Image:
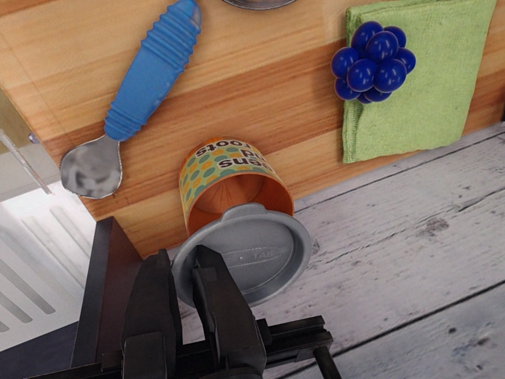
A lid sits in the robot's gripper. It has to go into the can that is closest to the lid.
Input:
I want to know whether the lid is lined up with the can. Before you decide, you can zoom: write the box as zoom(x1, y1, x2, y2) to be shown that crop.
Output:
zoom(80, 120, 310, 350)
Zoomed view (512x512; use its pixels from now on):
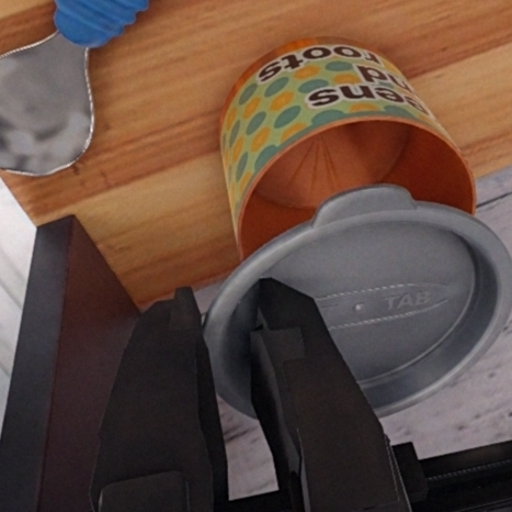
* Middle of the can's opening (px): [361, 225]
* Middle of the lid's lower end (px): [358, 306]
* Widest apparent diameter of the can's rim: 239 px
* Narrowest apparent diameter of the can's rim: 183 px
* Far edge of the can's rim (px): [389, 304]
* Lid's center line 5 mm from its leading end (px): [364, 324]
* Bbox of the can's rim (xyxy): [241, 120, 470, 314]
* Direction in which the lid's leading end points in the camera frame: [-0.27, -0.58, 0.77]
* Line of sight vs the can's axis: 39.6 degrees
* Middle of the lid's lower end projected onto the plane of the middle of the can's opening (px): [327, 215]
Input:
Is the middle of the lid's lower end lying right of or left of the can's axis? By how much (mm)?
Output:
7.1 mm left
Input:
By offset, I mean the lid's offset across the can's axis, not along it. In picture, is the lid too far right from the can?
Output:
No
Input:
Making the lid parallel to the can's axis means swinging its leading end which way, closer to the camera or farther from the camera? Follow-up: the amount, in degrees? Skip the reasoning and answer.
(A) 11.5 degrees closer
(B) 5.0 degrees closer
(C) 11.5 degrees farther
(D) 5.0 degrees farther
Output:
D
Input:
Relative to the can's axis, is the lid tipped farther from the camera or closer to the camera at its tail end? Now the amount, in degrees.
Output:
5.0 degrees farther
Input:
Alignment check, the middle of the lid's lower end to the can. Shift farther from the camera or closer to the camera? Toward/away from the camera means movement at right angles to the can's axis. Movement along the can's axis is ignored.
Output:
Farther
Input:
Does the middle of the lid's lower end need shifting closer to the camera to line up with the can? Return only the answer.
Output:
No
